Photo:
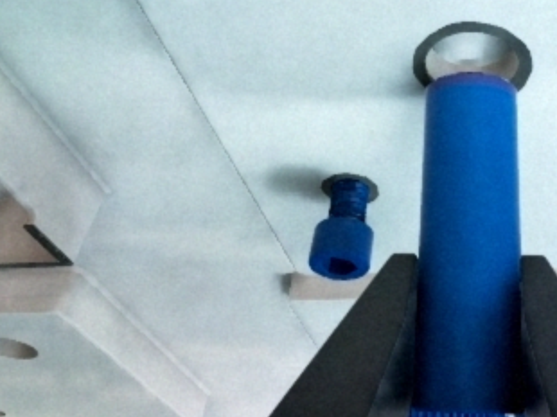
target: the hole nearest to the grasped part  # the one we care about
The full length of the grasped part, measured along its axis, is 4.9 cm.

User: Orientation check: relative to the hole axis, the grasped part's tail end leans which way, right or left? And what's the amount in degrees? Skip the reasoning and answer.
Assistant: Right, 0.3 deg
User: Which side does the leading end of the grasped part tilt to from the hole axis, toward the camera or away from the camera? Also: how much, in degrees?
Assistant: Toward, 18.2 deg
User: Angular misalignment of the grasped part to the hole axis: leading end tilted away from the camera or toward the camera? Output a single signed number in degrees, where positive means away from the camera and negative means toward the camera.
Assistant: -18.2
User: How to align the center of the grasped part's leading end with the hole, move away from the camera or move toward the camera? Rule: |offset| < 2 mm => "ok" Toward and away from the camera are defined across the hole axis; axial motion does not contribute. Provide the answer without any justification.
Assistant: ok
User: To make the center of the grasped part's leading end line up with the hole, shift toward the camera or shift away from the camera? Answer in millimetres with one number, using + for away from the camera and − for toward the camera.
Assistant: 0.2
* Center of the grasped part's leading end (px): (471, 90)
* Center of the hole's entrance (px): (472, 66)
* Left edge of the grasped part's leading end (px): (425, 89)
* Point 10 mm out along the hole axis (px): (471, 108)
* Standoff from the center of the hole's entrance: 6.0 mm
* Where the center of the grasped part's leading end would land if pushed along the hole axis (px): (471, 65)
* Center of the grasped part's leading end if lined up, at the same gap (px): (471, 90)
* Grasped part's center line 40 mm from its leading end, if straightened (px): (467, 315)
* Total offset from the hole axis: 0.2 mm
